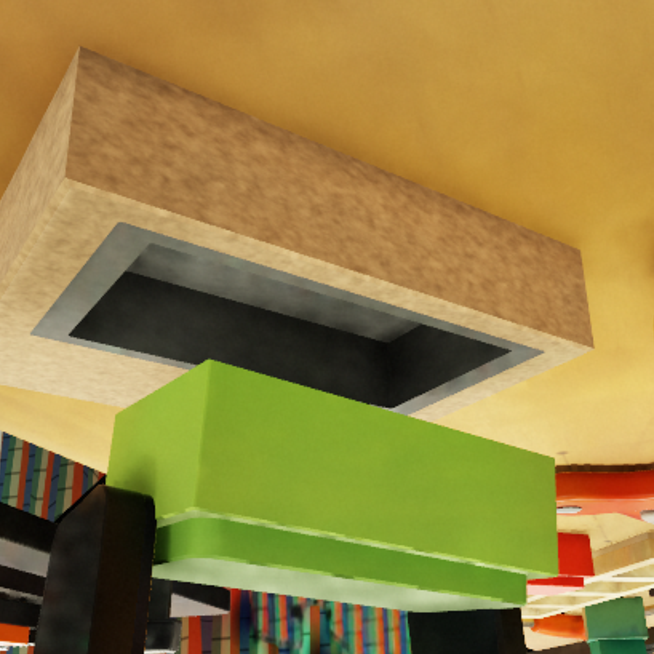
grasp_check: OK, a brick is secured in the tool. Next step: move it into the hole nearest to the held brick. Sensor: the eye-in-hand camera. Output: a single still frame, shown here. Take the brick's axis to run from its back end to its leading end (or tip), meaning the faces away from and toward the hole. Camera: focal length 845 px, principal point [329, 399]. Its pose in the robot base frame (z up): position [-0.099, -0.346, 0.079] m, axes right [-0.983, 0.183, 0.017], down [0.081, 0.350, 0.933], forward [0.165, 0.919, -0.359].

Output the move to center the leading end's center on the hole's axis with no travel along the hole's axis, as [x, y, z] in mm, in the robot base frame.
[6.9, -1.9, 0.0]

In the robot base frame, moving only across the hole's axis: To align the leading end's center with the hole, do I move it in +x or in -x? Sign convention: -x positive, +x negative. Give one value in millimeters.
-6.9

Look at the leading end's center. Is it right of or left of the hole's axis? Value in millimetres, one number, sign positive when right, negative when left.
7.2

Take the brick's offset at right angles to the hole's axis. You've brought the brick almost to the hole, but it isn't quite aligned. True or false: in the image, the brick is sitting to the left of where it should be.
False

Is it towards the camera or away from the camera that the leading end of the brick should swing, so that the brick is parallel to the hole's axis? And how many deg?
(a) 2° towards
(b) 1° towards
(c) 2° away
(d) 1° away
c

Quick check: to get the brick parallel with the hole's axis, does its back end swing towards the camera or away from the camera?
towards

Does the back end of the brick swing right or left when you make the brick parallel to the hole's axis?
right

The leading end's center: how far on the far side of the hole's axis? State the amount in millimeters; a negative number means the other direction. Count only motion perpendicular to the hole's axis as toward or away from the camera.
0.5

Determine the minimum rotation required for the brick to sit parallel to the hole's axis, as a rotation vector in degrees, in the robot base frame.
[1, -5, 0]

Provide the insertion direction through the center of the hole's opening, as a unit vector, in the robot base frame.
[0.00, 0.00, -1.00]

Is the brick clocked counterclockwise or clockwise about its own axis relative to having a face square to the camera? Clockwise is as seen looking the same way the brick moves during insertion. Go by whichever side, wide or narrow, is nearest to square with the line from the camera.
clockwise

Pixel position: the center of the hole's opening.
[296, 343]

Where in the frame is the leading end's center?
[341, 436]

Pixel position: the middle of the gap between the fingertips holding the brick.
[304, 516]

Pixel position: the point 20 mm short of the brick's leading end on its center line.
[334, 562]

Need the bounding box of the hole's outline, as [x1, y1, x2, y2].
[67, 241, 512, 409]

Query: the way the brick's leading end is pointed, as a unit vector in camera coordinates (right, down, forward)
[0.06, -0.94, 0.33]

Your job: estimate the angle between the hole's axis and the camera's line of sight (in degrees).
65°

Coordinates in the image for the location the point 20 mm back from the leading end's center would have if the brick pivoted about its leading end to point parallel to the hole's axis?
[344, 561]

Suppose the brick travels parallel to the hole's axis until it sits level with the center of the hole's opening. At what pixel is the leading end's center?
[339, 344]

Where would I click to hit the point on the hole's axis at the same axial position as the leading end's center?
[296, 435]

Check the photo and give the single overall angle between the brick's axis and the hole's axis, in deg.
5°
